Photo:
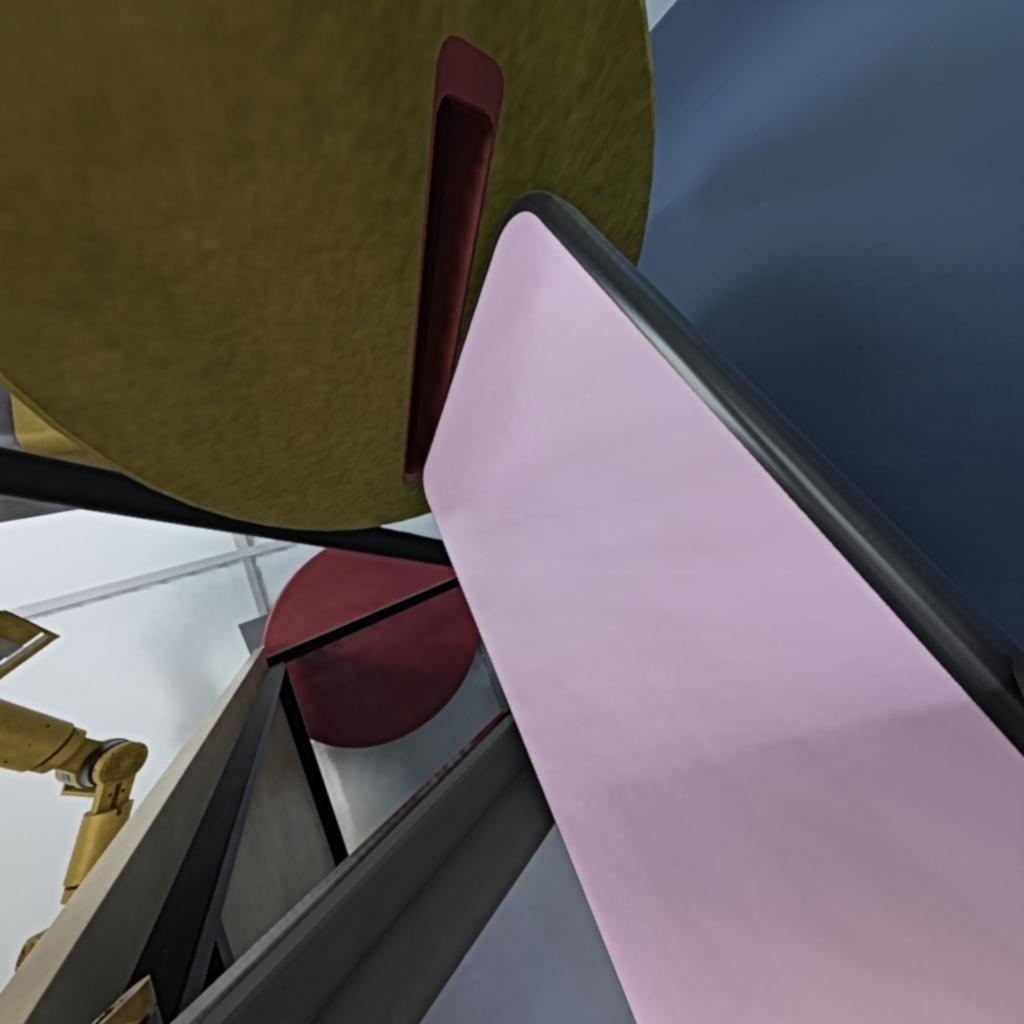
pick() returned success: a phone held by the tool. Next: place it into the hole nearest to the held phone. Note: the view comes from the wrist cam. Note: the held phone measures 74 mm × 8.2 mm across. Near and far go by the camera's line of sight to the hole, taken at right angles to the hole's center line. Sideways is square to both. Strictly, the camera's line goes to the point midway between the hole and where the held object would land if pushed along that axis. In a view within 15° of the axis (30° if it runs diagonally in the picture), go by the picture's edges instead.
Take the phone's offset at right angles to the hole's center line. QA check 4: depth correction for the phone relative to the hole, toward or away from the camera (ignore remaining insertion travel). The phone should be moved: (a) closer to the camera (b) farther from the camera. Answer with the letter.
a

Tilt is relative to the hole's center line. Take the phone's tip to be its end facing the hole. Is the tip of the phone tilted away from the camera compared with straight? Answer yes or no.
no

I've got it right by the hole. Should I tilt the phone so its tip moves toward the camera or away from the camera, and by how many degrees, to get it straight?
Tip away from the camera, 1.7°

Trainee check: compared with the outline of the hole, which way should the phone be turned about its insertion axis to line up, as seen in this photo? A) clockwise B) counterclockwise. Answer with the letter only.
B

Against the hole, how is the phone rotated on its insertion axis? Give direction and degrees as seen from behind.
Clockwise 2.7°

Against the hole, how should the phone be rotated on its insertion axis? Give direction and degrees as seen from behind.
Anticlockwise 2.7°

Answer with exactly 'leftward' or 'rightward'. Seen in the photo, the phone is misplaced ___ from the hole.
rightward

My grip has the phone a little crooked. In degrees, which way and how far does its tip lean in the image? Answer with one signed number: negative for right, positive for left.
-9.1°

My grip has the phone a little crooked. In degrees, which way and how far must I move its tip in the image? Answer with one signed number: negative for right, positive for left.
9.1°
